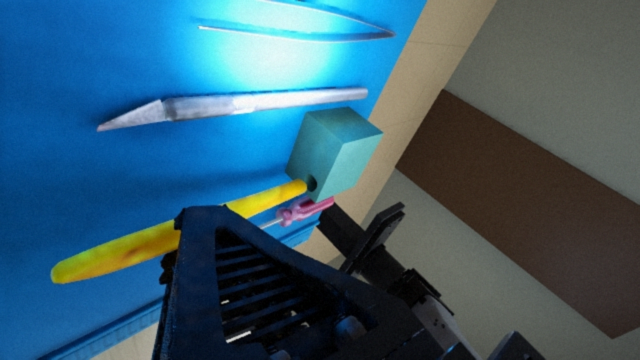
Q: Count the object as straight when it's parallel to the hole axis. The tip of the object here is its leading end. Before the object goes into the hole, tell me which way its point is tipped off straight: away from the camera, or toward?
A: Away
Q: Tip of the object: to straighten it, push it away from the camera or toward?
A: Toward
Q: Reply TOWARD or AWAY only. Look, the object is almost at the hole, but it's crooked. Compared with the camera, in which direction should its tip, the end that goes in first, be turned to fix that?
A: TOWARD
